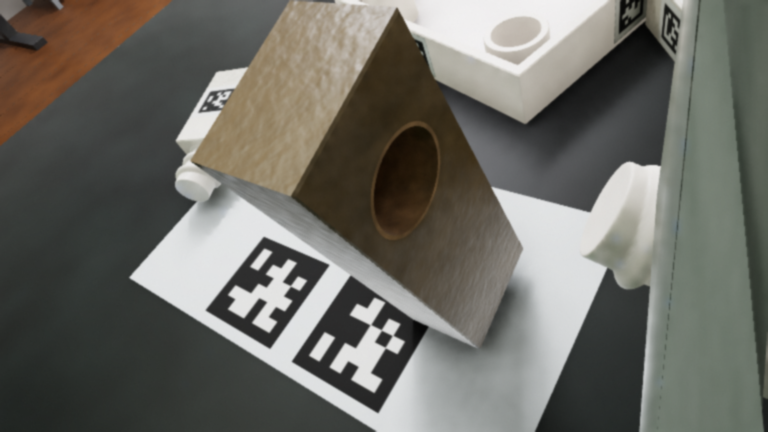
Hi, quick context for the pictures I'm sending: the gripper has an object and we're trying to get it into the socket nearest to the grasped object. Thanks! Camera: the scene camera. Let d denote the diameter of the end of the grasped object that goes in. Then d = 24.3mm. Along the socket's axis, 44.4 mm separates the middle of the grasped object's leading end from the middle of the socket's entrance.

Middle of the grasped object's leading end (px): (604, 209)
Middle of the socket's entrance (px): (408, 181)
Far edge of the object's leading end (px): (593, 204)
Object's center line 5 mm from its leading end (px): (629, 220)
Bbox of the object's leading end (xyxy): [579, 161, 632, 256]
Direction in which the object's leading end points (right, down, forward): [-0.90, -0.41, 0.14]
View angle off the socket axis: 59°
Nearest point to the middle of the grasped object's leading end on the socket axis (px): (598, 234)
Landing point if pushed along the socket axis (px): (410, 160)
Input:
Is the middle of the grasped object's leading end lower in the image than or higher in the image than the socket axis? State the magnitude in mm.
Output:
5.0 mm higher
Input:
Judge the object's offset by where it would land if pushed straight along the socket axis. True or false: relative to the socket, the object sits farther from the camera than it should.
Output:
False
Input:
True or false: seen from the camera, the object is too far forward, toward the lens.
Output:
True
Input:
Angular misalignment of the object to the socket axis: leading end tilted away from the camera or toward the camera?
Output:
Toward
